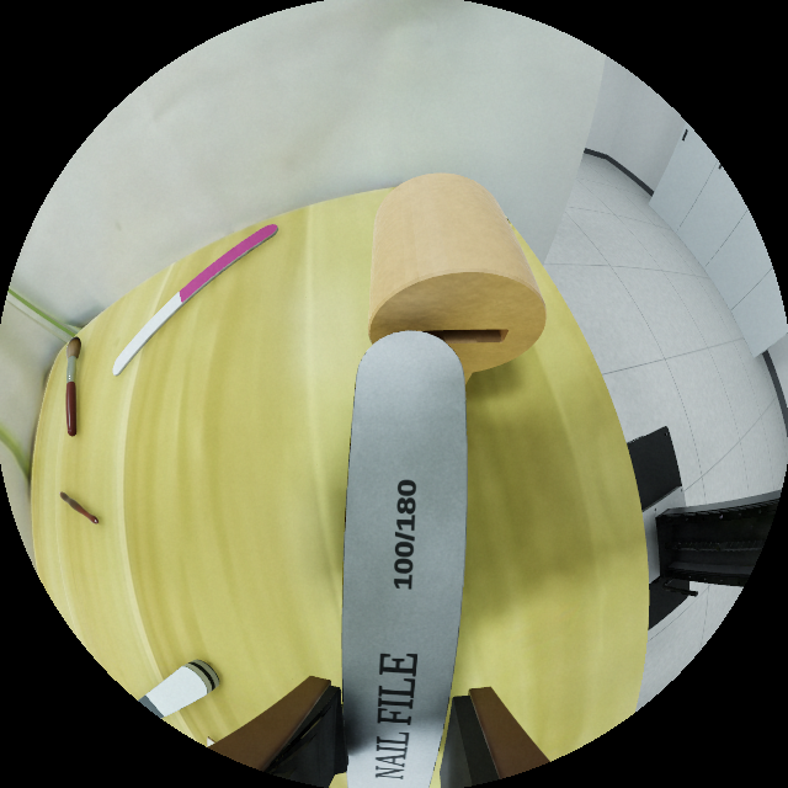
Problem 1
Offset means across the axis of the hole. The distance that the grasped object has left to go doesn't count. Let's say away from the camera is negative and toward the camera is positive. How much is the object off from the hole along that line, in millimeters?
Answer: +6.1 mm
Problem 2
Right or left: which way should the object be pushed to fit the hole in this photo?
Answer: It should be pushed to the right.
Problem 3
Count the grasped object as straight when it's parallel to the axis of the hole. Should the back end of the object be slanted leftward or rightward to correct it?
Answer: It should be slanted rightward.
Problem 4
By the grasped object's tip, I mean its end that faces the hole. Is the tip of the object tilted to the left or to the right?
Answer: The tip is tilted to the right.
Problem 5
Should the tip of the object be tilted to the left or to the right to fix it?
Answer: The tip should be tilted to the left.
